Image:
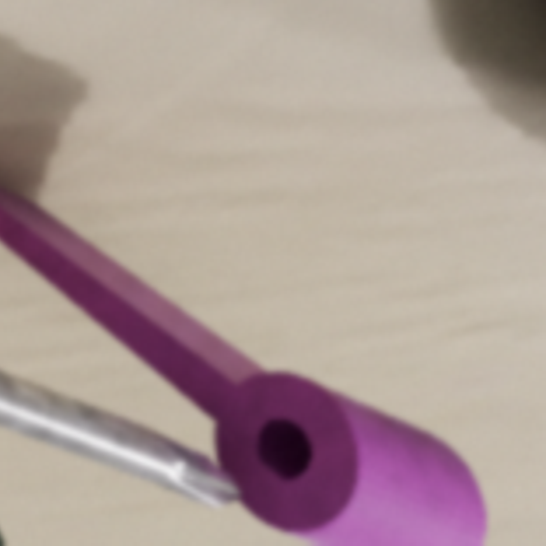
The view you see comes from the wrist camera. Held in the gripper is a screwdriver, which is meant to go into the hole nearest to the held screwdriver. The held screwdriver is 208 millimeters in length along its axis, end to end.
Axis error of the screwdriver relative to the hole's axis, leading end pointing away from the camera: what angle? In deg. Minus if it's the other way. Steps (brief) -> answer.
Leading end at (235, 493)
30 mm back along its center line: (65, 427)
If it were straight, that would be at (65, 425)
The difference has a component of 0.9 px toward the camera
At about 8.34 px/mm, that's 0.9 / 8.34 = 0.1 mm
Its tail end leans asin(0.1 / 30) = 0° that way
Answer: 0
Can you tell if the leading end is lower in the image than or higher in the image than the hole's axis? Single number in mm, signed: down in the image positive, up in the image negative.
6.7
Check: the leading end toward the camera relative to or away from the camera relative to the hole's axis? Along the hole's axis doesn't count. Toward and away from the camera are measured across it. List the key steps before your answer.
Leading end at (235, 493), hole at (283, 449)
Gap along the axis ≈ 0.6 mm
Pushed straight in, it lands at (239, 494)
Its miss has a component of 36.8 px away from the camera
Scale that way ≈ 8.9 px/mm
Offset = 36.8 / 8.9 = 4.1 mm
Answer: away
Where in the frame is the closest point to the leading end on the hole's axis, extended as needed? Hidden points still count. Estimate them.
(280, 447)
